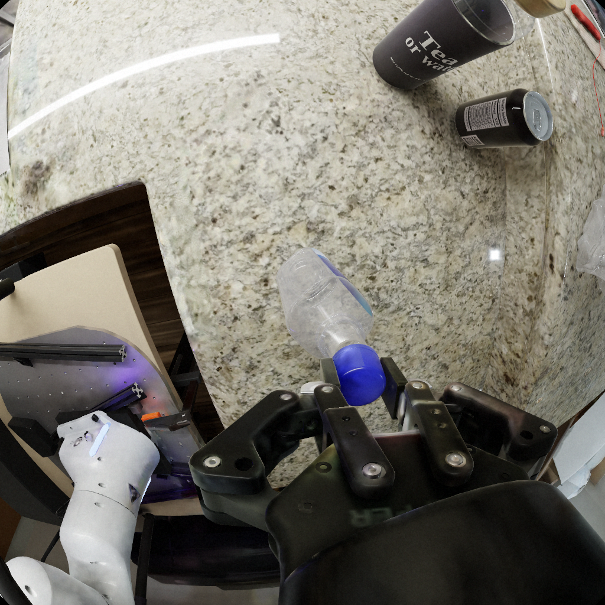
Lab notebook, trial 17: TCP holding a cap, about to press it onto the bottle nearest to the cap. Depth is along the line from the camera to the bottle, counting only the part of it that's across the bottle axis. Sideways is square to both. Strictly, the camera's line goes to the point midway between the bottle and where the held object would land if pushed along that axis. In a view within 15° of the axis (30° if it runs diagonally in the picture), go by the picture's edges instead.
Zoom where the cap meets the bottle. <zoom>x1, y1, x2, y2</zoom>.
<zoom>300, 310, 400, 410</zoom>
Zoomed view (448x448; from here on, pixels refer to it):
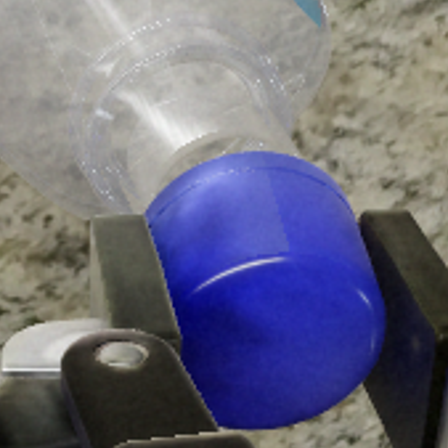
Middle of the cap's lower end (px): [244, 244]
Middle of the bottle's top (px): [226, 204]
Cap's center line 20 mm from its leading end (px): [268, 338]
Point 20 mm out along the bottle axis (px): [271, 286]
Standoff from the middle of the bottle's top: 8 mm
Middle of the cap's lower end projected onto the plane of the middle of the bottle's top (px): [228, 213]
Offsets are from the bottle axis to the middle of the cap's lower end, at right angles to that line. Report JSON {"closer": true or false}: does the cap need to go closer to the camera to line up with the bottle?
{"closer": true}
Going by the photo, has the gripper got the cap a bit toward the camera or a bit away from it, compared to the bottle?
A bit away from the camera, 2 mm.
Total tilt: 9°
